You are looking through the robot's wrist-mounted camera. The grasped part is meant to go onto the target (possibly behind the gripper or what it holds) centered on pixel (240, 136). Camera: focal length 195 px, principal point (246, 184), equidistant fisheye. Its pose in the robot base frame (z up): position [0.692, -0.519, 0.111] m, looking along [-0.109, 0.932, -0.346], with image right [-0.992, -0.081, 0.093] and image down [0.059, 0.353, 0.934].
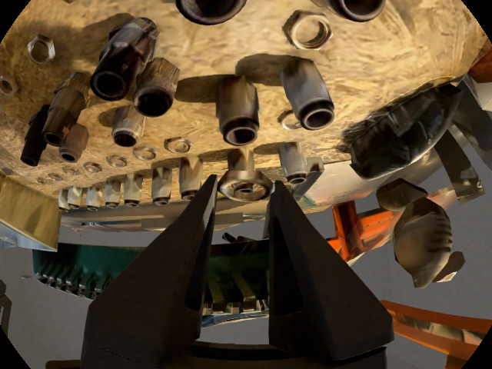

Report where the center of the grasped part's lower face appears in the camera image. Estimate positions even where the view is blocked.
(245, 184)
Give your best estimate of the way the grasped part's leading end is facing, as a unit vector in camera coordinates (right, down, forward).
[0.05, -0.89, 0.46]
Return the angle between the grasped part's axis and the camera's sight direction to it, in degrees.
63
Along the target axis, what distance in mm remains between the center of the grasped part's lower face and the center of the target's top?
34.2 mm
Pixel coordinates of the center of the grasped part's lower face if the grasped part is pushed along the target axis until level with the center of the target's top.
(240, 127)
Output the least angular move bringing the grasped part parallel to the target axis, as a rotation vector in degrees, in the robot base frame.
[-6, -9, 0]
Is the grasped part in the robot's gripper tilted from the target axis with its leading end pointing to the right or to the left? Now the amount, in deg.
8° right
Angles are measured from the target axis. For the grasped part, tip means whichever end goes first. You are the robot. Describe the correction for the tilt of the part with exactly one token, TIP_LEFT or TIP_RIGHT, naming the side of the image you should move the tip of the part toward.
TIP_LEFT
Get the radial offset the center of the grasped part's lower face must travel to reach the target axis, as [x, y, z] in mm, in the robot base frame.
[-0.8, 9.2, 0.0]
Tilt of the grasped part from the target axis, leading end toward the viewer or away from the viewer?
Away
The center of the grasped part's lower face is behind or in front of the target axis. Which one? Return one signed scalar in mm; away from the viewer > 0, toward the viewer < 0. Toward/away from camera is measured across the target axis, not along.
-9.3
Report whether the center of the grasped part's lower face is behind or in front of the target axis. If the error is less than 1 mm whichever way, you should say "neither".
In front
